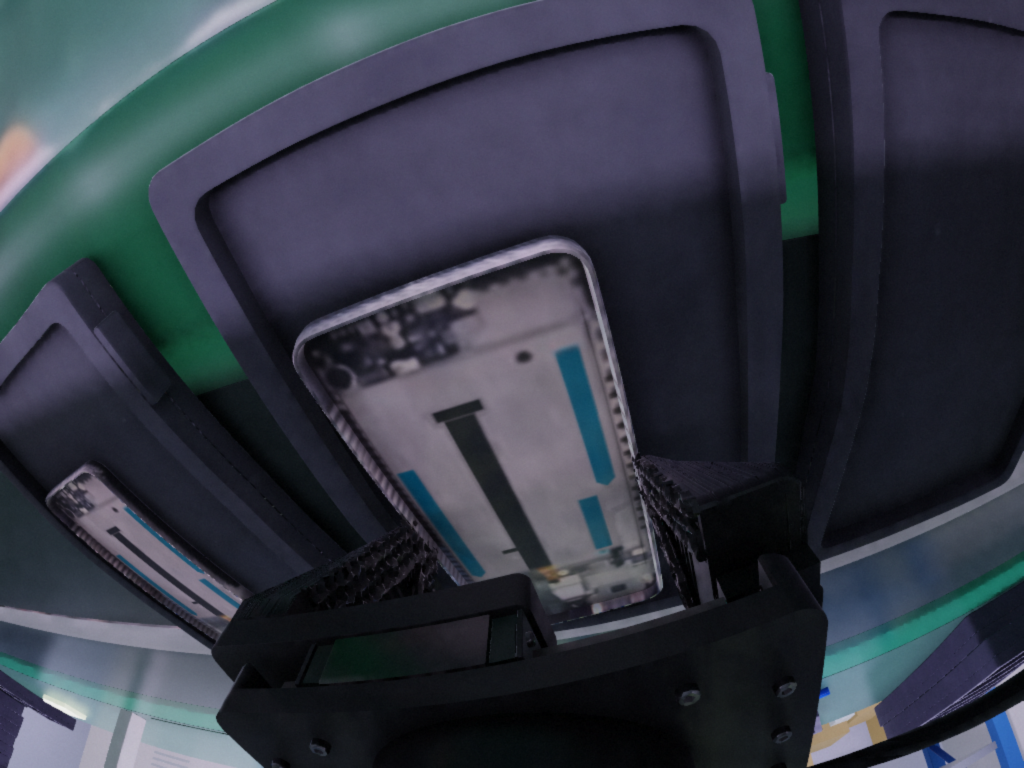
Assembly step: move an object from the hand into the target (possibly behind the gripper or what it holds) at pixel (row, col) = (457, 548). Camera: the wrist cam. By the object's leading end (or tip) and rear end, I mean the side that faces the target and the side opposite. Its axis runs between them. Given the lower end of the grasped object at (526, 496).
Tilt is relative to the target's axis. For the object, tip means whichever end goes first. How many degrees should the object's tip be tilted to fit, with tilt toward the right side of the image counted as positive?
3.5°
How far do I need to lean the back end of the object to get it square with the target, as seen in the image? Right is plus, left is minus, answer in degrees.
-3.5°
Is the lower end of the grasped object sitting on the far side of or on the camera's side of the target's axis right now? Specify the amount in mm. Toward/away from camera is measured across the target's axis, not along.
far side, 11 mm
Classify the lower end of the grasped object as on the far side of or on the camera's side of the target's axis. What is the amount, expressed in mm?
far side, 11 mm
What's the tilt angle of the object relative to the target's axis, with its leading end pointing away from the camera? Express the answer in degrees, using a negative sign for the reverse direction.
-0.8
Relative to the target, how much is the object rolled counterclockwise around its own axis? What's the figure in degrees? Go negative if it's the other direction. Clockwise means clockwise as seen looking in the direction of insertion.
1.9
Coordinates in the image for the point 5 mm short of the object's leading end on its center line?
(528, 508)
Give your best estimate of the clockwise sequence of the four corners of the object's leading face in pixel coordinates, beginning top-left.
(286, 329), (578, 223), (660, 580), (500, 621)
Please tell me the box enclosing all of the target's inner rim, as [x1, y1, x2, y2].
[179, 19, 738, 634]
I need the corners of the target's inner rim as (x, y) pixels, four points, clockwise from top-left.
(179, 199), (720, 19), (738, 579), (468, 634)
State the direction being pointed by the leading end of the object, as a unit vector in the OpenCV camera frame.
[-0.08, -0.60, 0.80]
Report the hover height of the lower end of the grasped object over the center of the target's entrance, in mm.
6 mm
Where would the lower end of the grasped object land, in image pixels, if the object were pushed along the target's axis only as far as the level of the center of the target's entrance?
(525, 482)
